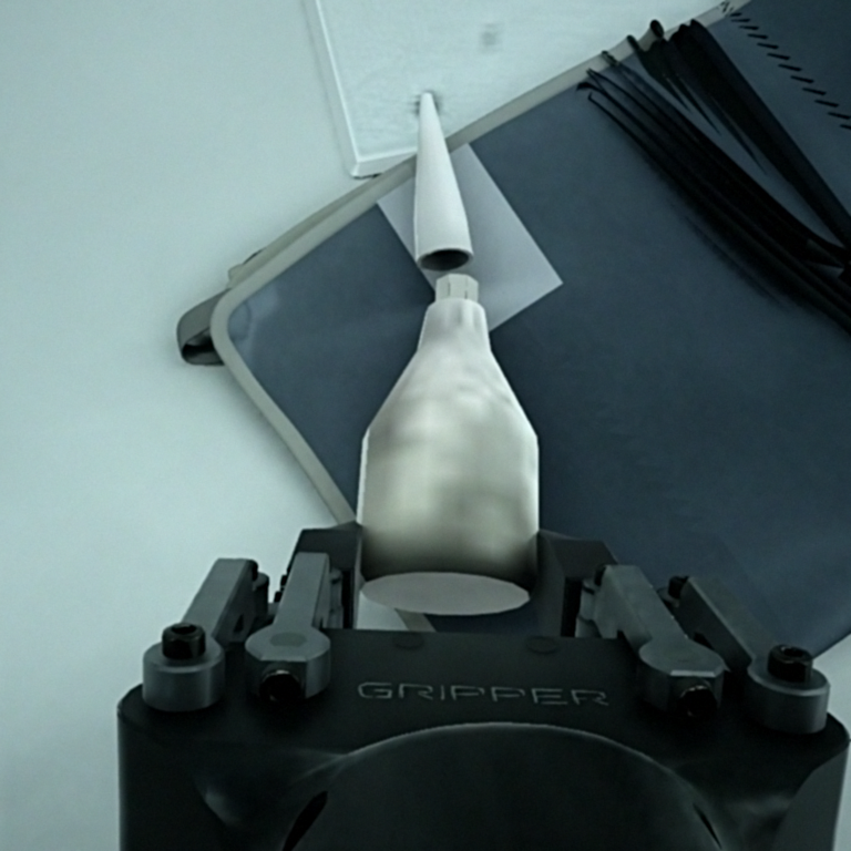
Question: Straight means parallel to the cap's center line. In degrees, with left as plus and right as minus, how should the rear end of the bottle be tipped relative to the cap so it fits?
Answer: -8°
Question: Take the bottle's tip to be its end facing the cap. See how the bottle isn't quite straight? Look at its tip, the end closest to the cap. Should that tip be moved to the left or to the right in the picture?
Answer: Left
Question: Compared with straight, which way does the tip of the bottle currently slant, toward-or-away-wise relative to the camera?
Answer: Away from the camera
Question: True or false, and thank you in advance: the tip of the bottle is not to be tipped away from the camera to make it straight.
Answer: True
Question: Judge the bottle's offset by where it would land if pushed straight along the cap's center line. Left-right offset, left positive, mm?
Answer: -2.5 mm
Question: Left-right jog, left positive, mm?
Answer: 2.5 mm
